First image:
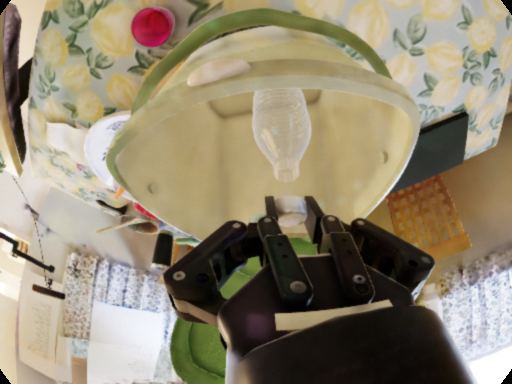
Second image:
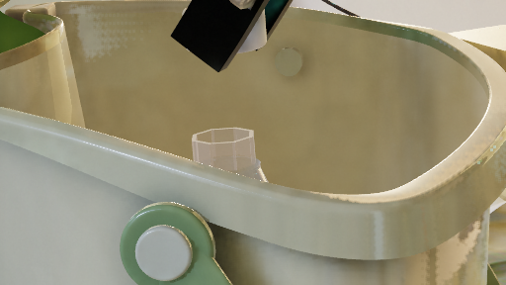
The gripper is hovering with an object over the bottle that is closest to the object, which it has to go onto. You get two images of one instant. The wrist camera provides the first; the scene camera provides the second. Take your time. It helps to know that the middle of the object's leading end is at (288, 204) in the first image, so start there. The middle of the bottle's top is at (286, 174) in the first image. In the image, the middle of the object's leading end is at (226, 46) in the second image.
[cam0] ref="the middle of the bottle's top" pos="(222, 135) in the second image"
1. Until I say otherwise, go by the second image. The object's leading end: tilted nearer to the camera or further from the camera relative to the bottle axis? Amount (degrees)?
further, 1°
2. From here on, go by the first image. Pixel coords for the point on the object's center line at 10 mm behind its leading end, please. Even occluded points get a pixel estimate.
(289, 215)
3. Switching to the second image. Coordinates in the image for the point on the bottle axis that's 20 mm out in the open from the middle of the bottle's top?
(218, 79)
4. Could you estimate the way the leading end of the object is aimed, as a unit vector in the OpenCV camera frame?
[0.06, 0.96, 0.27]
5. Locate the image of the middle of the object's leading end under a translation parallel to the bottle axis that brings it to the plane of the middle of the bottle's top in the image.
(233, 135)
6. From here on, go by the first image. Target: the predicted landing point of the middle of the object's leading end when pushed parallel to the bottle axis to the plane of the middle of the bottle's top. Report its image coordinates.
(286, 172)
